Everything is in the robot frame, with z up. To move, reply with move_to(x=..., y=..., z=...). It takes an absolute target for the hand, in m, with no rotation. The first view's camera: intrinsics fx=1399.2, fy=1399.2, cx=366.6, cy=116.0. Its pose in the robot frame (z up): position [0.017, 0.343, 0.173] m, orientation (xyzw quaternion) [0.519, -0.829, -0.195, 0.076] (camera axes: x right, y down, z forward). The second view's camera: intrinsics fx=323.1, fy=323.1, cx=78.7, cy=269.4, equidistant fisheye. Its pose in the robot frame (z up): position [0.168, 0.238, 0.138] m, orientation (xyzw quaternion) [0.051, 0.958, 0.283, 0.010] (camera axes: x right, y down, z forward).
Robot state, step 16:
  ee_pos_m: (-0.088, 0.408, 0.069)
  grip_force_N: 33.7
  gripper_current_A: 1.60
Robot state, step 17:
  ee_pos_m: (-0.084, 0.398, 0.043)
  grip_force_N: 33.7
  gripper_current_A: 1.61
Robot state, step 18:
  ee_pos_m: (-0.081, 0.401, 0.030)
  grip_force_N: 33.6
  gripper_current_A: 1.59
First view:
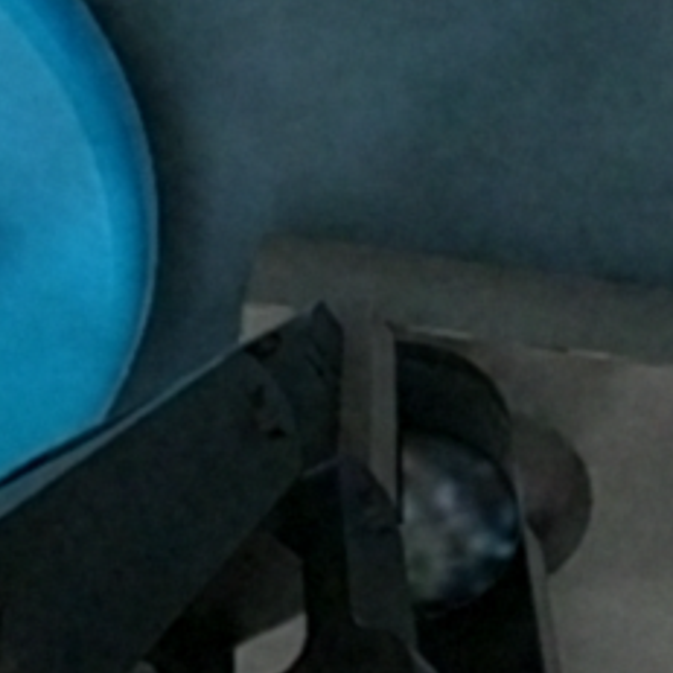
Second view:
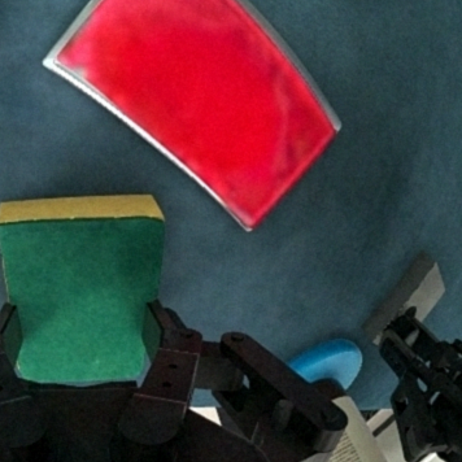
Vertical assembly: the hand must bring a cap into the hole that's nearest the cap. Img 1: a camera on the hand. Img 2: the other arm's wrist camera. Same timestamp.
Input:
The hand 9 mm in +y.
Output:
move_to(x=-0.081, y=0.410, z=0.030)
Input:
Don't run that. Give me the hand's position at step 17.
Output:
(-0.084, 0.398, 0.043)
